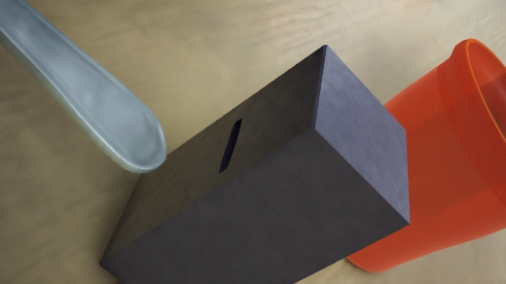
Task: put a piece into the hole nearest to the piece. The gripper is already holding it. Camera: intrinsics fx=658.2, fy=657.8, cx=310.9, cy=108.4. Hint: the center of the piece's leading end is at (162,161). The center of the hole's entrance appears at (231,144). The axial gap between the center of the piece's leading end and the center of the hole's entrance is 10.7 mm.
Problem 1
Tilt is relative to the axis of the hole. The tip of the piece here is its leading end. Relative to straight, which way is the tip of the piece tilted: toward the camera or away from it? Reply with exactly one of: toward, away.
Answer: away

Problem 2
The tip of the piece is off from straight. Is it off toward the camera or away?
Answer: away

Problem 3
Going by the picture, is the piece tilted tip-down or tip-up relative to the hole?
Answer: tip-down

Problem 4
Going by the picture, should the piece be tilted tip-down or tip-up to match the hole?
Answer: tip-up

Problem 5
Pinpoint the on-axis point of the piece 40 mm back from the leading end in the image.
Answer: (33,40)

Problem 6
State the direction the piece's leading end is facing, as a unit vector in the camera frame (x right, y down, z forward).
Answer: [0.60, 0.69, 0.40]

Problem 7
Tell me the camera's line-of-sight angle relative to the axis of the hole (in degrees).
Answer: 70°

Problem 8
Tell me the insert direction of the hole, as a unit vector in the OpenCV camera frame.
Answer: [0.65, 0.66, 0.38]

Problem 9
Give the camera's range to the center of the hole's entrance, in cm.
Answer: 16.8 cm

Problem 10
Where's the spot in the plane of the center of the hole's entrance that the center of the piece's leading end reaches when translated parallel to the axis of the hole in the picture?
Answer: (194,188)
